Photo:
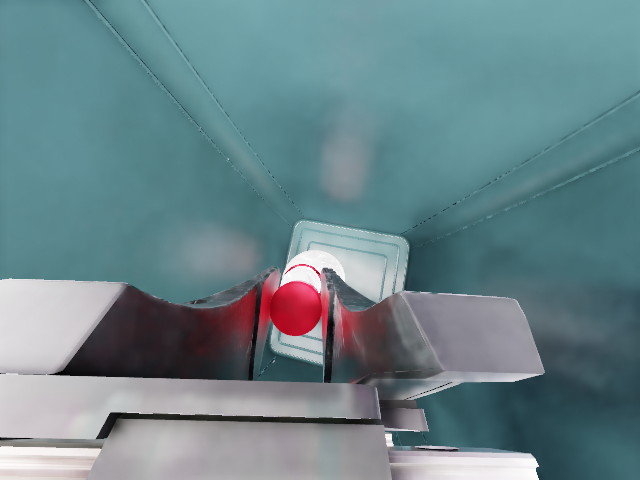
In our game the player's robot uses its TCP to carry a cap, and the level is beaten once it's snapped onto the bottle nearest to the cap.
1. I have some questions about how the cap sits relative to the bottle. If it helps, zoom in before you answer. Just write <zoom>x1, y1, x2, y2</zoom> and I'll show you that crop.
<zoom>220, 250, 350, 380</zoom>
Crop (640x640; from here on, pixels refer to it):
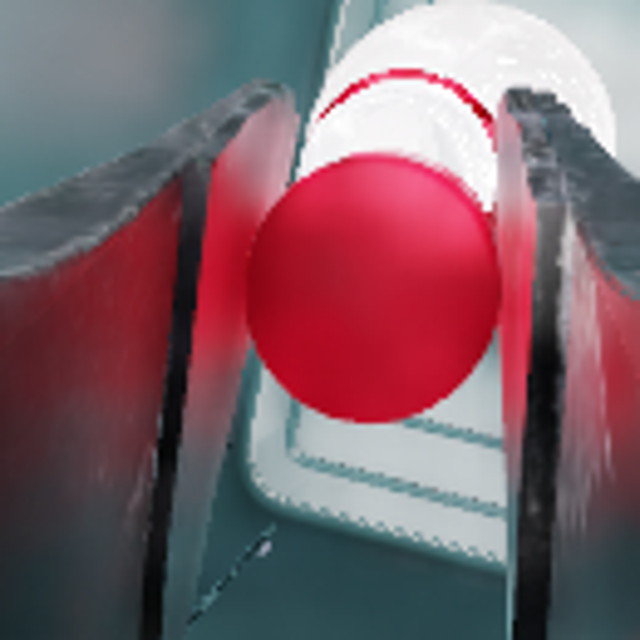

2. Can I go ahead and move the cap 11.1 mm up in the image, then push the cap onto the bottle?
No. Tilt the cap's rear end 7 degrees left, pivoting on its leading end. Then make that move, and guide it straight on.

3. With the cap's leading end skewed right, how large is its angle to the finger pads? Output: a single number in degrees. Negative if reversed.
1

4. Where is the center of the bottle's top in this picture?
(384, 181)

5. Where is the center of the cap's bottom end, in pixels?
(382, 270)

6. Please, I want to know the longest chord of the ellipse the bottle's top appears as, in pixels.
185

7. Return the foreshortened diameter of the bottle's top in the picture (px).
176

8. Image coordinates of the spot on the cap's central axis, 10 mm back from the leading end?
(374, 283)

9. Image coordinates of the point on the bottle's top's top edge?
(385, 89)

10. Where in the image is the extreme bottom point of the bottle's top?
(382, 276)

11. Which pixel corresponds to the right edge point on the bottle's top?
(474, 182)

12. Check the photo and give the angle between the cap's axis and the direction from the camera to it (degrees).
10

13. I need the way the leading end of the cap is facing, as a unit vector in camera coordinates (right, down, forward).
[-0.01, 0.17, 0.99]

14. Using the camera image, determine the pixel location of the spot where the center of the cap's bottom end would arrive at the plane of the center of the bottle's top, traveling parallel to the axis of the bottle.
(389, 265)
